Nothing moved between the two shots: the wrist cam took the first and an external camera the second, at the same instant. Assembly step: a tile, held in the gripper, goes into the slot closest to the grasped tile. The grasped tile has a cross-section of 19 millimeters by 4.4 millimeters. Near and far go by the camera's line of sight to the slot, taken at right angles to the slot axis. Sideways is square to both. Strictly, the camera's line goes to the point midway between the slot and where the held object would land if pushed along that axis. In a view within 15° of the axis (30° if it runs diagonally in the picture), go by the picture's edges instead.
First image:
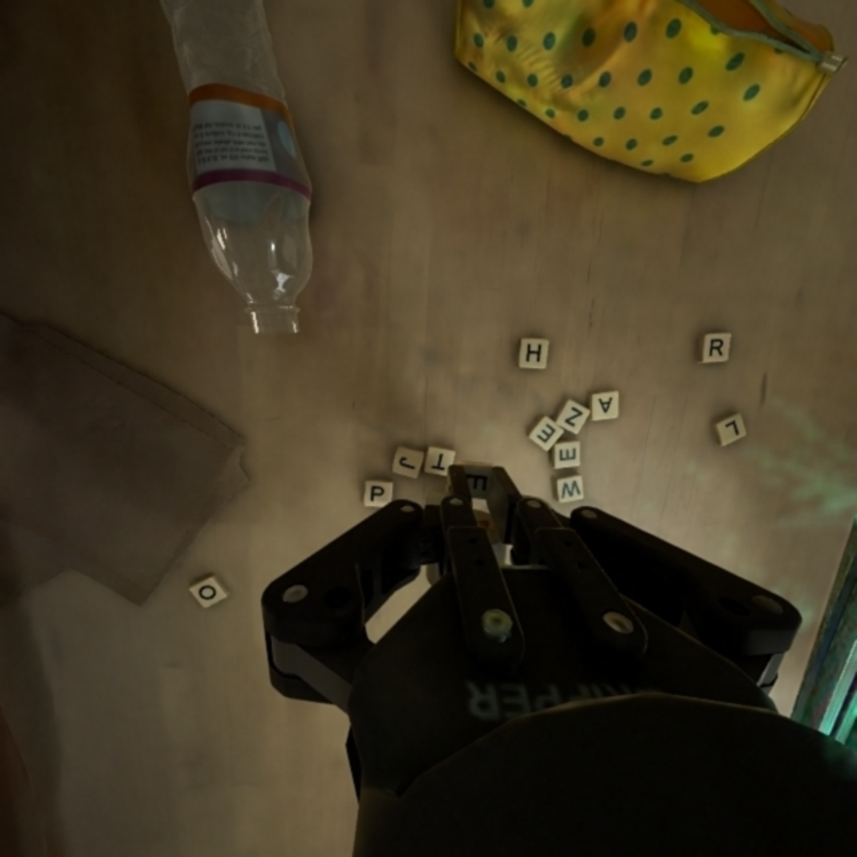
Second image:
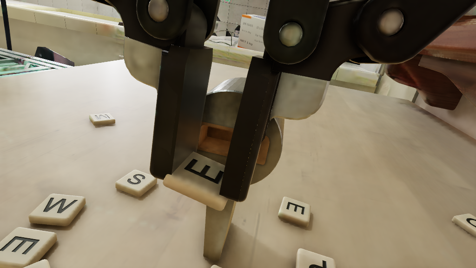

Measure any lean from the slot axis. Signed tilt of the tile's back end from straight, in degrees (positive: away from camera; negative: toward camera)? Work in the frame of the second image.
-4°
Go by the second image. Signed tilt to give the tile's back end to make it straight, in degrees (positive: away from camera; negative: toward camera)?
+4°
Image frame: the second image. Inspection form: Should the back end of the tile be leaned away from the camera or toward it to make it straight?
The back end should be leaned 4° away from the camera.
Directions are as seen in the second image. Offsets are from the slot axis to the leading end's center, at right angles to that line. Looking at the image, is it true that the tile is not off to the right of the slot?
Yes
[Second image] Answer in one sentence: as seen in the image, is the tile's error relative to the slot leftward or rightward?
Its error is leftward.
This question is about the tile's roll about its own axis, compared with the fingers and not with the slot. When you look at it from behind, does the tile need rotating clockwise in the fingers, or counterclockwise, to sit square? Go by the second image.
counterclockwise
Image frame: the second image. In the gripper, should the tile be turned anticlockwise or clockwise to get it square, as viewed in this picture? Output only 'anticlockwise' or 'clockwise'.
anticlockwise
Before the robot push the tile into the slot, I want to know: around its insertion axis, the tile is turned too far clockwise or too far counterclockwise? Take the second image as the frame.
Too far clockwise
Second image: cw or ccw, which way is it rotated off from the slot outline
cw
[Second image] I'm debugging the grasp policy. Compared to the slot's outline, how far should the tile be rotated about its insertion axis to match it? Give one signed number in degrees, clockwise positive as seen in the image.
-12°
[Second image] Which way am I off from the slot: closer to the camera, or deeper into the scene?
Deeper into the scene.
